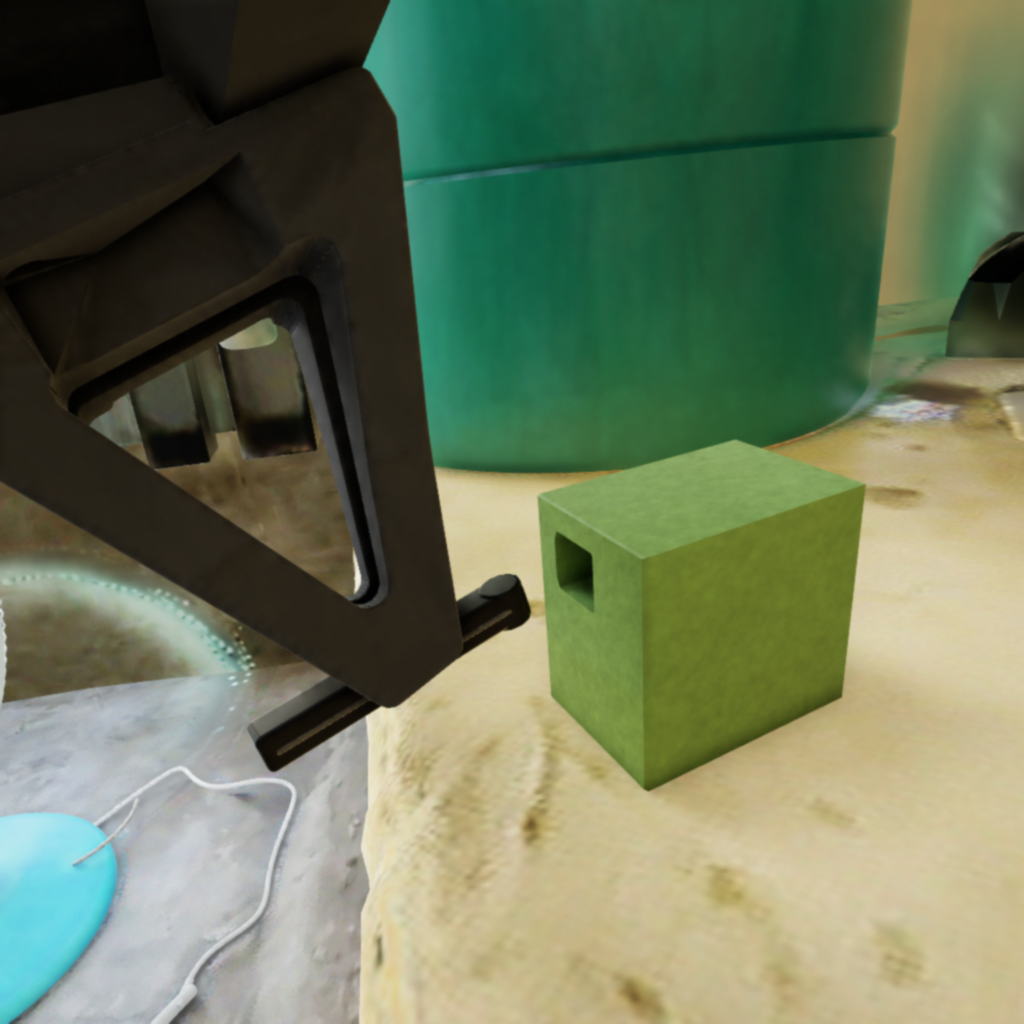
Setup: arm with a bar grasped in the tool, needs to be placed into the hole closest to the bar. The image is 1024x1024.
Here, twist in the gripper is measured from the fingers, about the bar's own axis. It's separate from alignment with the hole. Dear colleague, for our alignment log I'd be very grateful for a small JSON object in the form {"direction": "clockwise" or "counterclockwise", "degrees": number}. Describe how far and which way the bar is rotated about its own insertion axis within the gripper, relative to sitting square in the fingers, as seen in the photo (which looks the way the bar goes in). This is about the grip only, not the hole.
{"direction": "clockwise", "degrees": 14.8}
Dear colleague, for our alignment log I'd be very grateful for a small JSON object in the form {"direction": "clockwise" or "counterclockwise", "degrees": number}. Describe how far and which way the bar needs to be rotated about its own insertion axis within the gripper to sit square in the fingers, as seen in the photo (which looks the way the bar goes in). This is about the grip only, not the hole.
{"direction": "counterclockwise", "degrees": 14.8}
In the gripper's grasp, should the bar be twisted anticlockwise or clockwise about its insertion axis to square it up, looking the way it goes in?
Anticlockwise
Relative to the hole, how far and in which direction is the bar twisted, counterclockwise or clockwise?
It's twisted 5.9° counterclockwise.
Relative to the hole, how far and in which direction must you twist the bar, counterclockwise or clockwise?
Twist it 5.9° clockwise.
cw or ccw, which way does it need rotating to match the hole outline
cw
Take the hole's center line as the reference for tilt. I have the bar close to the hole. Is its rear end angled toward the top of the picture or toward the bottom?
Bottom
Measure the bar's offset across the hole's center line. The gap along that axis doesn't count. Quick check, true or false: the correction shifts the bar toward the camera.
False
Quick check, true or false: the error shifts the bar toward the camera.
True
